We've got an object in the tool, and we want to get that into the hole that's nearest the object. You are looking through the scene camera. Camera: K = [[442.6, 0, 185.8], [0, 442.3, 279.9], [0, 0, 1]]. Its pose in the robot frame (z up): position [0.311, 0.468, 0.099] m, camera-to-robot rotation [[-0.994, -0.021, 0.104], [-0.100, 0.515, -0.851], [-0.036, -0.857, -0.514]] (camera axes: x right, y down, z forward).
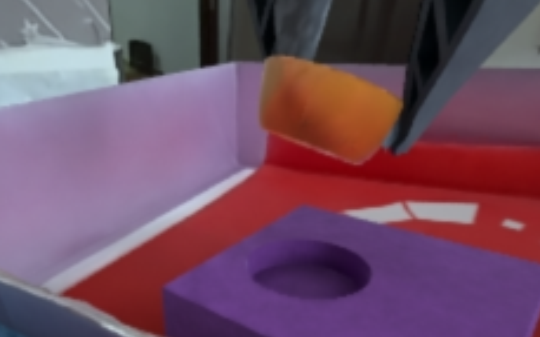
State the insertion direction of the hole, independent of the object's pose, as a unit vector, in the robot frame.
[0.00, 0.00, -1.00]
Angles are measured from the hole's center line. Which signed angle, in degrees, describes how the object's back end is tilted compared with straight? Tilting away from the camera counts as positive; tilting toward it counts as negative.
+17°
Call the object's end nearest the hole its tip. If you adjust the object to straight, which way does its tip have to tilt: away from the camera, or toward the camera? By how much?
Away from the camera, 17 degrees
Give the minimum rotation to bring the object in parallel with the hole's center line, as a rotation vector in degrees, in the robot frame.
[-13, 21, 0]
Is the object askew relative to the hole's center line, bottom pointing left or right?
left
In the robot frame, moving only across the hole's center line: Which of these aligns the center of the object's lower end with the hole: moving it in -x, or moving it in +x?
-x
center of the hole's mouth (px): [306, 265]
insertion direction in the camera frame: [0.04, 0.86, 0.51]
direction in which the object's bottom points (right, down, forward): [-0.34, 0.88, 0.32]
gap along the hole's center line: 37.4 mm
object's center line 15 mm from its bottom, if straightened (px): [314, 88]
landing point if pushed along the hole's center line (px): [296, 263]
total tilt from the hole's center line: 25°
